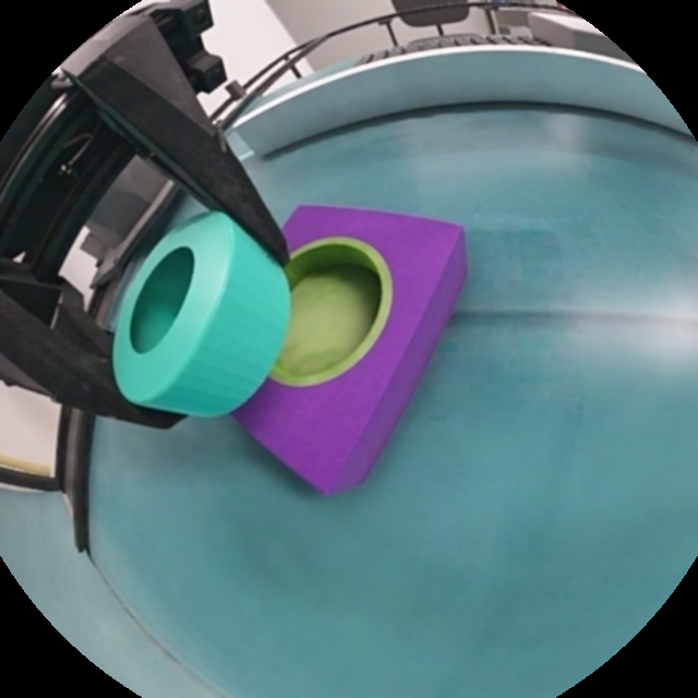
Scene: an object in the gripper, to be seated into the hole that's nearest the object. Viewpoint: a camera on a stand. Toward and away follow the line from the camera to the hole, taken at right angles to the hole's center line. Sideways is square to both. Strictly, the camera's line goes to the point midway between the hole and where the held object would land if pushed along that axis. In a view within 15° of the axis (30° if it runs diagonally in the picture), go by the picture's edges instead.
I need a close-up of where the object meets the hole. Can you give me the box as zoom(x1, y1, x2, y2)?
zoom(70, 230, 430, 590)
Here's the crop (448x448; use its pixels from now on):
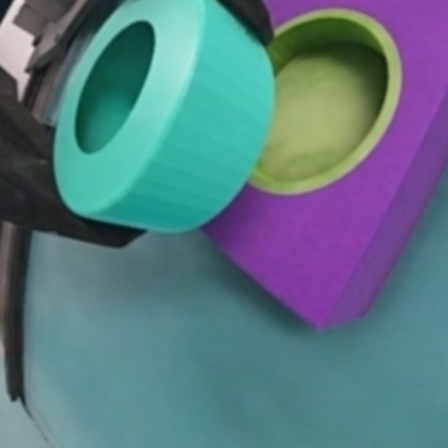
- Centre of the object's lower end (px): (185, 123)
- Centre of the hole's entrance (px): (299, 91)
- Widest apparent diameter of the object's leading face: 214 px
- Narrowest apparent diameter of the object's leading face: 134 px
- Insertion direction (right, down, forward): [0.40, 0.32, 0.86]
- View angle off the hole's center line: 43°
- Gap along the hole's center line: 21.0 mm
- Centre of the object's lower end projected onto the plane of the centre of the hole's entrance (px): (249, 155)
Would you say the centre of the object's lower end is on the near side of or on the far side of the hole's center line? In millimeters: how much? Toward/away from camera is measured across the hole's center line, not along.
1.9 mm to the far side
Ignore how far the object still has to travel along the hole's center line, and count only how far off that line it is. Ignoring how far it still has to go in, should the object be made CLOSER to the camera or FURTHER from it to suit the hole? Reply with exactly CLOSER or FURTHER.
CLOSER
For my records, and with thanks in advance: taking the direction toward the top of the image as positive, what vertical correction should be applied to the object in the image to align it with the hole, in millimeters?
+19.5 mm
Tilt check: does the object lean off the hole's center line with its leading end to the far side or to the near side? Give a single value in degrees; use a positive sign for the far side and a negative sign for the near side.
4
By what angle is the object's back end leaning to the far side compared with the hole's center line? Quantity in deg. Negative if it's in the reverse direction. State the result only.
-4
